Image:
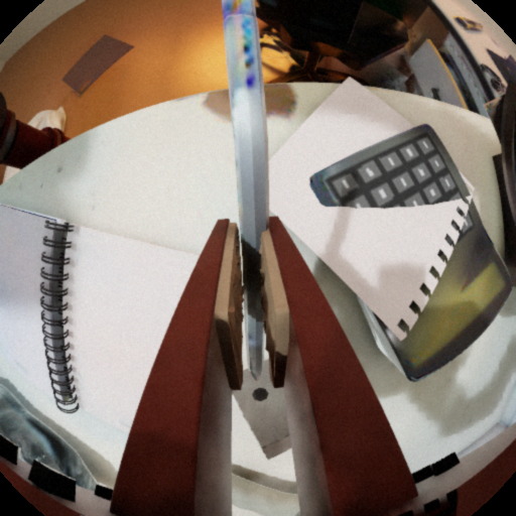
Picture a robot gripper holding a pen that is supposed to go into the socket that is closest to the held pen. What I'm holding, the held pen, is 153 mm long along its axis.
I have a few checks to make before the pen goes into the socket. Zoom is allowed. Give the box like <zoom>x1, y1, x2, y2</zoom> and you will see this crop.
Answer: <zoom>210, 330, 320, 440</zoom>
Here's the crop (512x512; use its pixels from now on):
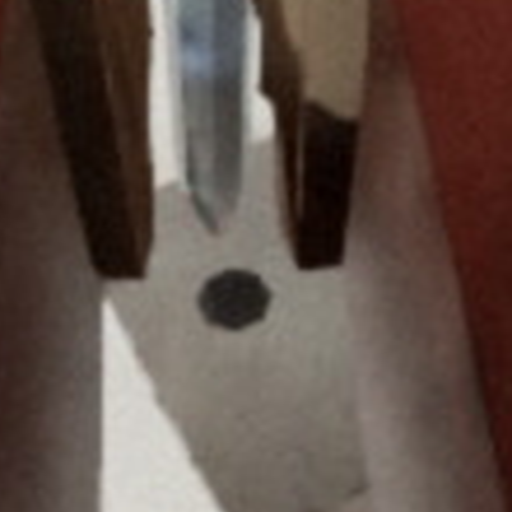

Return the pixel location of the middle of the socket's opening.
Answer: (234, 299)

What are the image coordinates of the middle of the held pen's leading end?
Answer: (217, 232)

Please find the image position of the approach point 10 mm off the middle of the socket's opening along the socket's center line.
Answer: (222, 257)

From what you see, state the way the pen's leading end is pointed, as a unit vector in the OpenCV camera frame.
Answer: [0.03, 0.83, 0.56]

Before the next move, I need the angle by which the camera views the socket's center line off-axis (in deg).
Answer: 31°

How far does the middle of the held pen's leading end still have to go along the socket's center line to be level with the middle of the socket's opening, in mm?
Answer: 11 mm

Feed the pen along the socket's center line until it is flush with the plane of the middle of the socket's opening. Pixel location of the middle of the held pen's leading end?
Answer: (231, 281)

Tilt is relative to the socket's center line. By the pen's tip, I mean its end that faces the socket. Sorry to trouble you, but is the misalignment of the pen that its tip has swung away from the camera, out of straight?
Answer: Yes

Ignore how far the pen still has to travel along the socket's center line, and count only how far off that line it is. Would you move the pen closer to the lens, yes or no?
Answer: Yes

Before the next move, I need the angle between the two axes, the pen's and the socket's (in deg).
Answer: 11°
